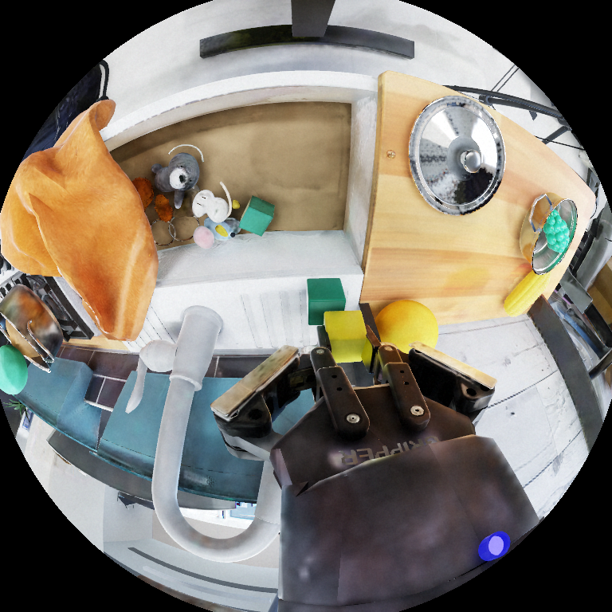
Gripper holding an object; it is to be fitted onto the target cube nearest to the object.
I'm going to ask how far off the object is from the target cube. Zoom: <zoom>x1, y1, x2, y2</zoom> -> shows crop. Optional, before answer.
<zoom>280, 260, 390, 370</zoom>
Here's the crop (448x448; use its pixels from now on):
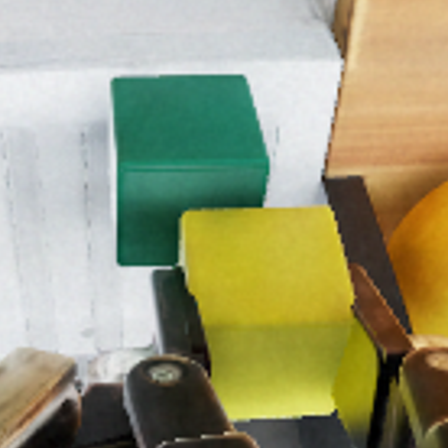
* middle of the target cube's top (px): (191, 221)
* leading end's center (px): (251, 258)
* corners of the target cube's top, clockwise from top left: (118, 169), (274, 165), (254, 265), (115, 271)
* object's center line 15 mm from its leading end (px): (260, 315)
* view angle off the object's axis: 47°
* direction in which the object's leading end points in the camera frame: [-0.01, -0.67, 0.75]
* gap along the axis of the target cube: 5.0 mm
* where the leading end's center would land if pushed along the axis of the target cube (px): (247, 239)
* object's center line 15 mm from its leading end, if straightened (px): (263, 318)
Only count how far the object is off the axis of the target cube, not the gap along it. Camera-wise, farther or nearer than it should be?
Farther
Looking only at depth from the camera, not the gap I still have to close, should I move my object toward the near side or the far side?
Toward the near side.
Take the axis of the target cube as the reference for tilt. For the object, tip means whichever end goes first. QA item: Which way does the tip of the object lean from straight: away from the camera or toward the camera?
The tip leans 4° away from the camera.
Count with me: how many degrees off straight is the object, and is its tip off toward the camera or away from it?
4 degrees, away from the camera.
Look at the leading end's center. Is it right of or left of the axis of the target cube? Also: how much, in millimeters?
10.4 mm right
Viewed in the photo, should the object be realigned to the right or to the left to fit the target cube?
Left
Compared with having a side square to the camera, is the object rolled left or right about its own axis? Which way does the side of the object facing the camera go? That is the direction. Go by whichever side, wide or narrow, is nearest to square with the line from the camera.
right
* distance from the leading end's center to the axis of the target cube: 13.5 mm
